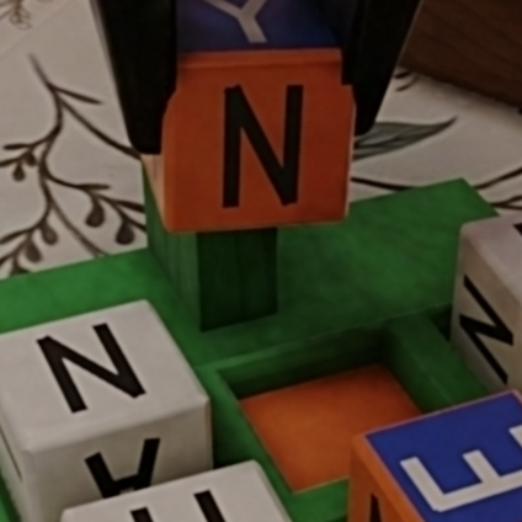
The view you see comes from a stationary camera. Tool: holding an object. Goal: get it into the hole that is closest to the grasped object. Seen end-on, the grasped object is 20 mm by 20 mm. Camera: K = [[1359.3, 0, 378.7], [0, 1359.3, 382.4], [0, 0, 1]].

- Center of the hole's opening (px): (343, 402)
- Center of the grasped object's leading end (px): (240, 187)
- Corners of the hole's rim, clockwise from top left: (217, 370), (387, 325), (474, 436), (292, 491)
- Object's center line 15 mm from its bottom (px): (243, 62)
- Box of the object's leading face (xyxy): [138, 143, 349, 238]
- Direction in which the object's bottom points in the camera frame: [-0.08, 0.81, 0.59]
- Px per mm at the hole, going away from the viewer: 5.4
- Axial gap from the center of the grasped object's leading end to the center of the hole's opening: 25.8 mm
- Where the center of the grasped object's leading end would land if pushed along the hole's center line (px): (244, 366)
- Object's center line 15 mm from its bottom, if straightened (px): (237, 65)
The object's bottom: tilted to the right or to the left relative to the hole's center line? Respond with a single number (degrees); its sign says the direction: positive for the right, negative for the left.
-2
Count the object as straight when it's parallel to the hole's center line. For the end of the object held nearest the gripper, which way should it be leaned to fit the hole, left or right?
left
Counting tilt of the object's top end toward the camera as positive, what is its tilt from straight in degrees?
-3°
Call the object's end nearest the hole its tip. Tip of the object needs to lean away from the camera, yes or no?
Yes
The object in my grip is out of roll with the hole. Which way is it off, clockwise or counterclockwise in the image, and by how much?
Clockwise, by 10°.
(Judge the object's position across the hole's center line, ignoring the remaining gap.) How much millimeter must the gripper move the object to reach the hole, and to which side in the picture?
12.1 mm to the right
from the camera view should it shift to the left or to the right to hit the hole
to the right
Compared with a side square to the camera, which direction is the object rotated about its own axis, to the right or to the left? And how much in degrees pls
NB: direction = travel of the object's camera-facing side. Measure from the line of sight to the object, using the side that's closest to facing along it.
12° right
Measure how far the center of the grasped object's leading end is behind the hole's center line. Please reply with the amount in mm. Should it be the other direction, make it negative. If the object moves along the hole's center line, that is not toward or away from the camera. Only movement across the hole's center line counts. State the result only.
6.8
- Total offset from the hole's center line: 13.9 mm
